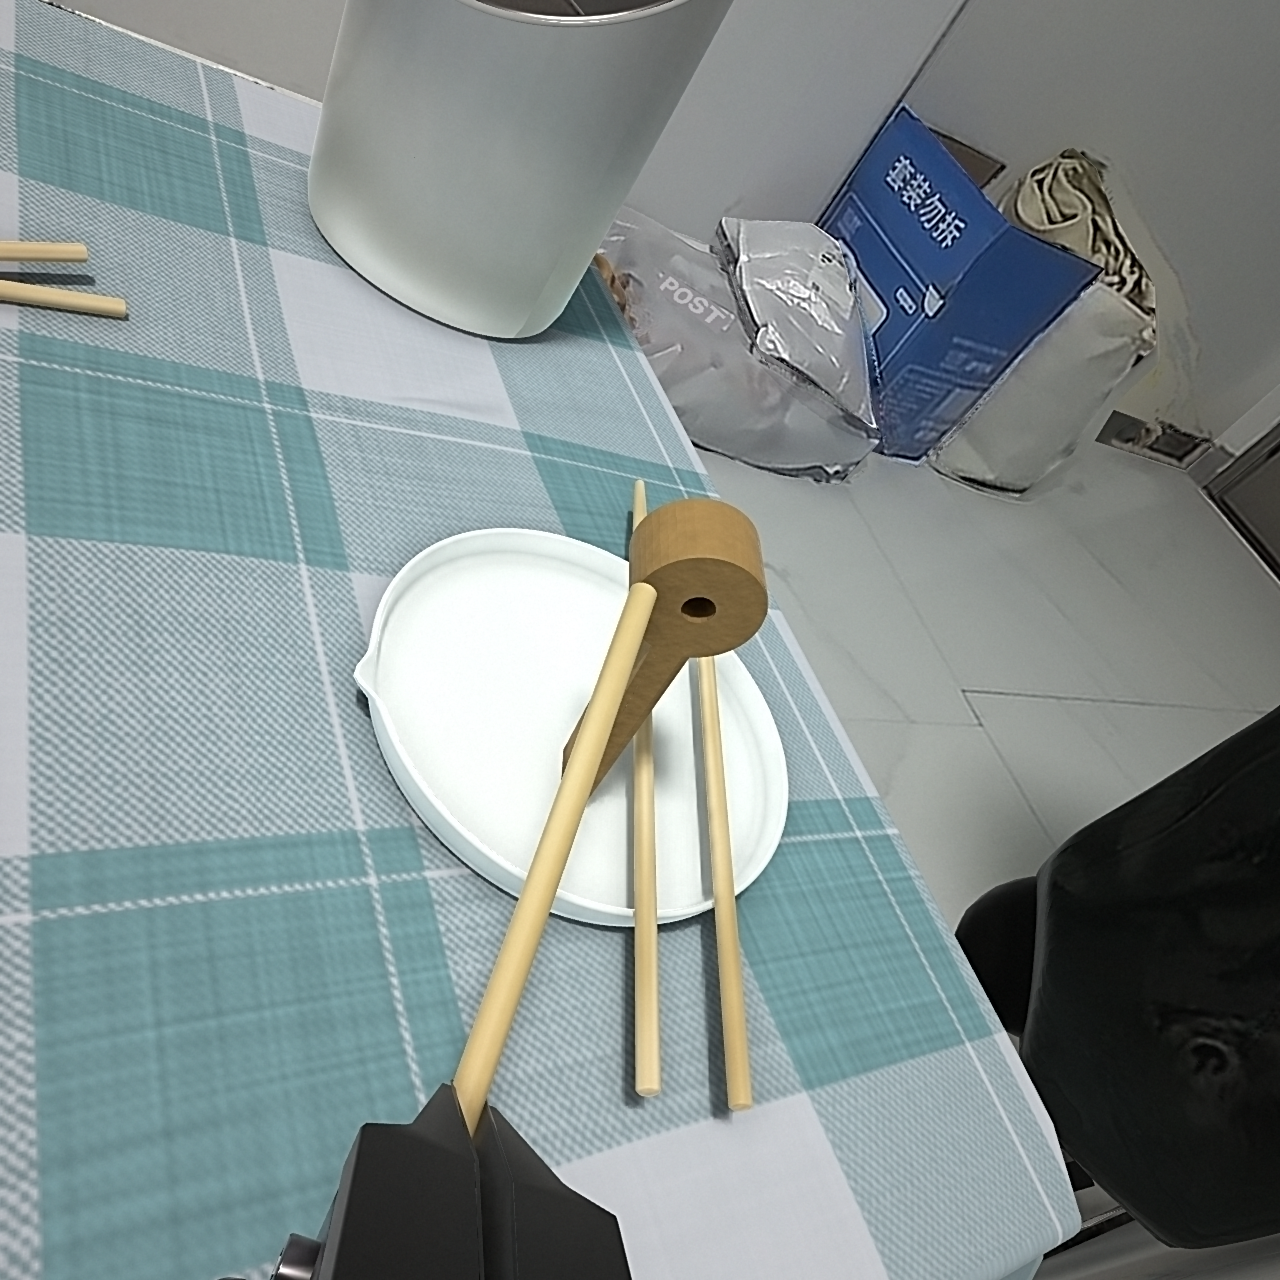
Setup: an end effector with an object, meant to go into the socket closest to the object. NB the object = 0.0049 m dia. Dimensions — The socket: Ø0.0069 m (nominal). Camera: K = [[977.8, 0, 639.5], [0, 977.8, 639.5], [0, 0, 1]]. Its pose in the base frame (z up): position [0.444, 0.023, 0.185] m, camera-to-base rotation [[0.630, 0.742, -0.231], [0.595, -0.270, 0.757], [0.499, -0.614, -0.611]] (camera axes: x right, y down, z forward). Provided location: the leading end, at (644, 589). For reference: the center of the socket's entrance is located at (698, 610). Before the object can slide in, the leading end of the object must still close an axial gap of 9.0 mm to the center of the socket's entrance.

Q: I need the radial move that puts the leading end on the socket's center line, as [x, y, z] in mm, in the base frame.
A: [11.7, 11.2, -6.5]
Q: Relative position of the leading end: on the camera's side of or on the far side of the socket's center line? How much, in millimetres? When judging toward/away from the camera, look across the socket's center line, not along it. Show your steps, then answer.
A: Leading end at (644, 589), socket at (698, 610)
Gap along the axis ≈ 9.0 mm
Pushed straight in, it lands at (644, 557)
Its miss has a component of 55.2 px towards the camera
Scale that way ≈ 3.88 px/mm
Offset = 55.2 / 3.88 = 14.2 mm
So: 14.2 mm to the camera's side
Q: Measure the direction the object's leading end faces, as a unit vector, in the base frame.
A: [-0.55, 0.78, 0.32]
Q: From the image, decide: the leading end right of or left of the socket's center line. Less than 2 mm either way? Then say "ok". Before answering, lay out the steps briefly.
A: Leading end at (644, 589), socket at (698, 610)
Gap along the axis ≈ 9.0 mm
Pushed straight in, it lands at (644, 557)
Its miss has a component of 52.1 px left
Scale that way ≈ 5.2 px/mm
Offset = 52.1 / 5.2 = 10.0 mm
So: Left
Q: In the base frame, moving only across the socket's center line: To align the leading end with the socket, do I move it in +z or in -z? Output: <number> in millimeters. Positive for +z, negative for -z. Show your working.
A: Move right ≈ 10.0 mm, along [0.61, 0.58, 0.54]
Move away from the camera ≈ 14.2 mm, along [0.39, 0.38, -0.84]
z: 10.0 × 0.54 + 14.2 × -0.84 = -6.5 mm
So: -6.5
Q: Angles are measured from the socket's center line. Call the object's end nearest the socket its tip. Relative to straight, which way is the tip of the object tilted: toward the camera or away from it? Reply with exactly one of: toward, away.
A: toward
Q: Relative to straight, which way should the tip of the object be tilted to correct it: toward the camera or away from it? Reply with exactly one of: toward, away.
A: away
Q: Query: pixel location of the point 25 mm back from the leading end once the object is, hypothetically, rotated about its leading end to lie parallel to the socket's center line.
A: (645, 692)
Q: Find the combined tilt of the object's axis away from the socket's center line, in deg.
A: 20
